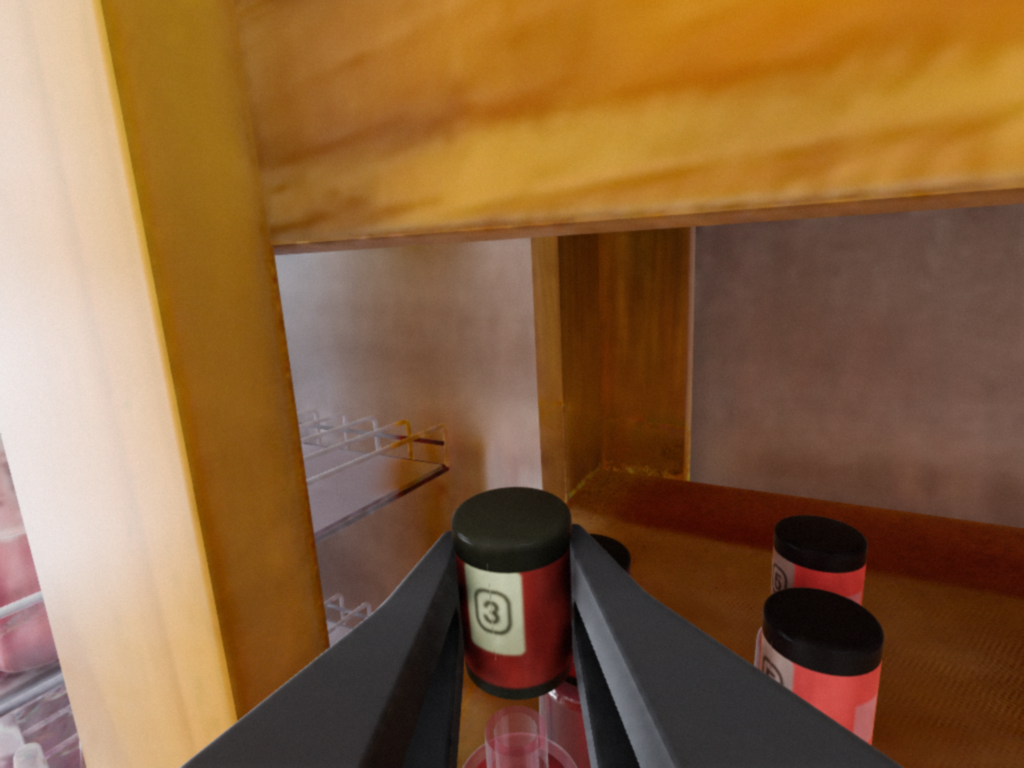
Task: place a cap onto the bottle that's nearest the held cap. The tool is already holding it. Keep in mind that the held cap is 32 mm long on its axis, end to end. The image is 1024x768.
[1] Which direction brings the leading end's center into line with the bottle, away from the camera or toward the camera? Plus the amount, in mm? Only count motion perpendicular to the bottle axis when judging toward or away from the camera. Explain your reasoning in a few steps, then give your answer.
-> Leading end at x=519, y=655, bottle at x=515, y=729
Gap along the axis ≈ 18.9 mm
Pushed straight on, it lands at x=523, y=735
Its miss has a component of 6.0 px toward the camera
Scale that way ≈ 3.97 px/mm
Offset = 6.0 / 3.97 = 1.5 mm
Answer: away, 1.5 mm

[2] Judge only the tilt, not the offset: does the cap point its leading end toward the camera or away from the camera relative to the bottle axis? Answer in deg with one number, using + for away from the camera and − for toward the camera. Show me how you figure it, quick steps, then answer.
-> Leading end at x=519, y=655
30 mm back along its center line: x=511, y=520
If it were straight, that would be at x=512, y=516
The difference has a component of 4.0 px toward the camera
At about 2.44 px/mm, that's 4.0 / 2.44 = 1.6 mm
Its rear end leans asin(1.6 / 30) = 3° that way, so its leading end points away from the camera
Answer: 3
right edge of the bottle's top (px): x=547, y=727
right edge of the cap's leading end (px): x=573, y=651
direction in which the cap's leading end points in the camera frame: [0.05, 0.96, 0.27]
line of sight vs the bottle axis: 46°
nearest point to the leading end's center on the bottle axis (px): x=511, y=650
